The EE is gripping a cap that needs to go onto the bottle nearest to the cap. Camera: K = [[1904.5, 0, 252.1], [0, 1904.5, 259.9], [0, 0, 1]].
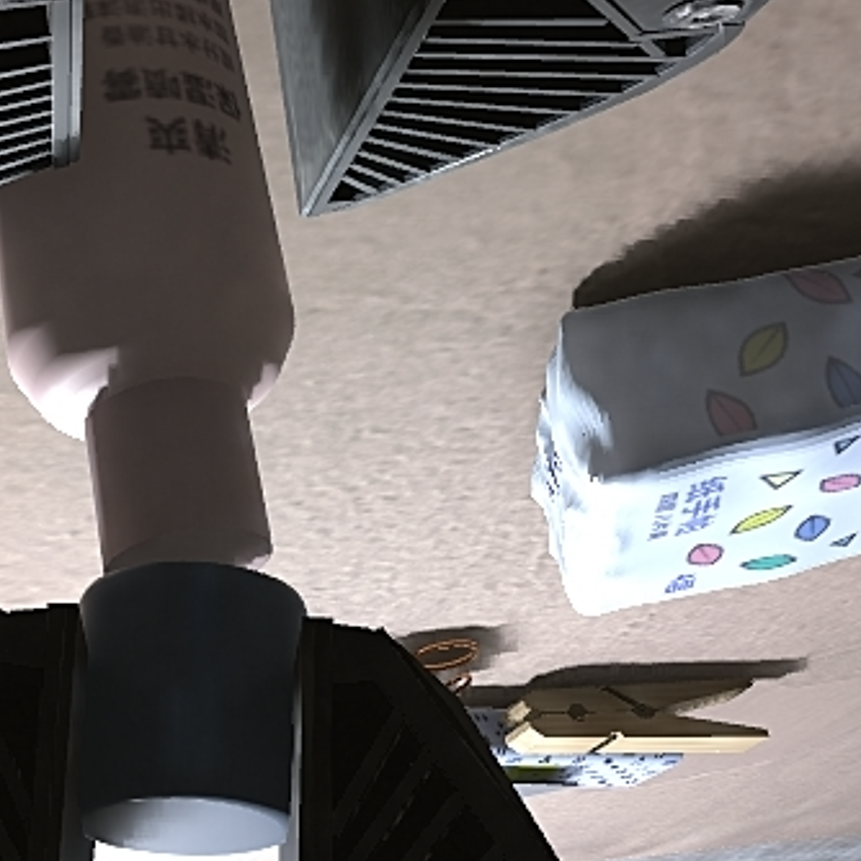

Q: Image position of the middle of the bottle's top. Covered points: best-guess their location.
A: (188, 563)

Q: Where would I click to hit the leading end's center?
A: (194, 600)

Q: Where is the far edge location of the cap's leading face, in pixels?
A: (200, 641)

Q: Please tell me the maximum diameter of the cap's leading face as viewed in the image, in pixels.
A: 229 px

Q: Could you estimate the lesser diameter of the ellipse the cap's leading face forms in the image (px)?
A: 85 px

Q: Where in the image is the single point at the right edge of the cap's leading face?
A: (309, 601)

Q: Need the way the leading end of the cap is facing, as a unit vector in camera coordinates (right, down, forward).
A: [0.03, -0.85, 0.53]

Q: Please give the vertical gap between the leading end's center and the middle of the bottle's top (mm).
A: 3 mm

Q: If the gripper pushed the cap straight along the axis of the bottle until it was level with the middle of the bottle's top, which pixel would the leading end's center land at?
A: (187, 560)

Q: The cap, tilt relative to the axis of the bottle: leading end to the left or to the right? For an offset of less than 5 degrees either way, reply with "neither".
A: Right

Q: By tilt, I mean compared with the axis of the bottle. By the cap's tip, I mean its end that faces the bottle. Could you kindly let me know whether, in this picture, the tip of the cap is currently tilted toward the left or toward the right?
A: The tip is tilted toward the right.

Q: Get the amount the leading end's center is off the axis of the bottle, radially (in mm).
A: 1 mm
